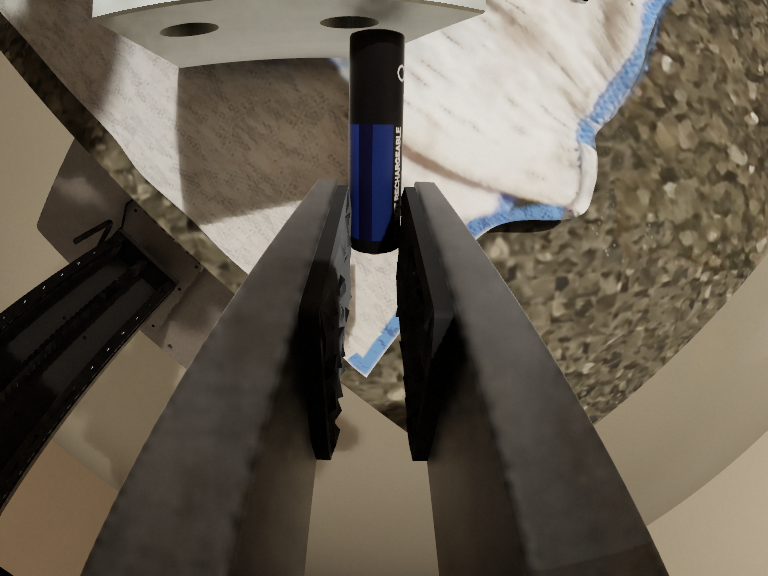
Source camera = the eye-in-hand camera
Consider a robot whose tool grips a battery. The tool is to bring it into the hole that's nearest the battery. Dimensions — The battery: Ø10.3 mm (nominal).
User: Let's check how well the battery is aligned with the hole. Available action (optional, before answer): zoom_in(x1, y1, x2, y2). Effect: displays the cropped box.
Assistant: zoom_in(180, 0, 490, 310)
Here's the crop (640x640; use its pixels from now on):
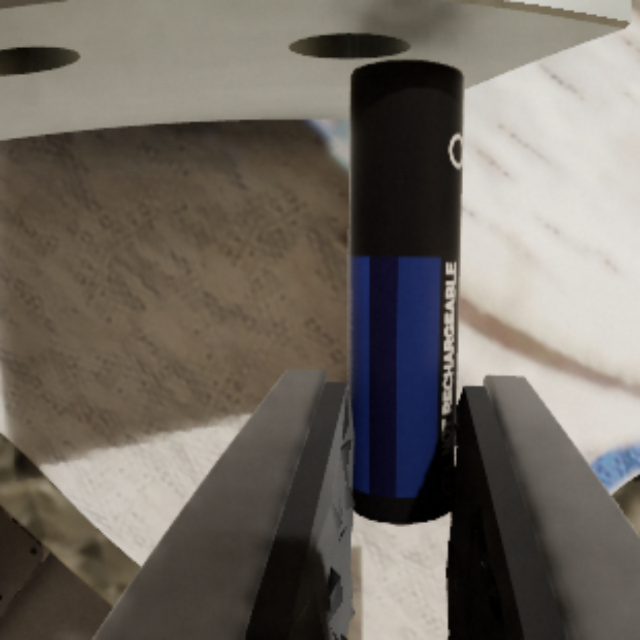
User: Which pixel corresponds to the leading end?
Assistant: x=407, y=67
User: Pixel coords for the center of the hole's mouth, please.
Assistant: x=349, y=46
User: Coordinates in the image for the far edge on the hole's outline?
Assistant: x=351, y=58
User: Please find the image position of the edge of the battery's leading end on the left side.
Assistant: x=350, y=67
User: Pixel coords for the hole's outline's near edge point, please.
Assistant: x=347, y=33
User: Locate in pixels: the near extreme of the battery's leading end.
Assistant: x=410, y=55
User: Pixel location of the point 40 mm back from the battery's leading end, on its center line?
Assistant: x=401, y=480
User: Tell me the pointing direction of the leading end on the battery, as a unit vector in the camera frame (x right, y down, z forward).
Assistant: [0.02, -0.91, -0.42]
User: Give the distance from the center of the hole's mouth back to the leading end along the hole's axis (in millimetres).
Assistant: 2.7 mm
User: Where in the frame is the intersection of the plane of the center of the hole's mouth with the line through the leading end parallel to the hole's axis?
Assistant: x=408, y=40
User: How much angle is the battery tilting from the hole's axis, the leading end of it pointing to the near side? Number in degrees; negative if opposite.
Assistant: -1
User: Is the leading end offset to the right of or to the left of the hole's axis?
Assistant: Right
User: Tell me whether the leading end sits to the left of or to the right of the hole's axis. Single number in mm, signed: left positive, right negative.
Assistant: -5.4
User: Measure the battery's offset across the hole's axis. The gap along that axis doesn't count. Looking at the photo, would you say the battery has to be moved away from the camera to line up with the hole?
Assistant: Yes
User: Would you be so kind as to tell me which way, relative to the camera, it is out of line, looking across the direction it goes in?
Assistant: Toward the camera
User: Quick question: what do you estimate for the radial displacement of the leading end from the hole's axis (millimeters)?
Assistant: 6.1 mm
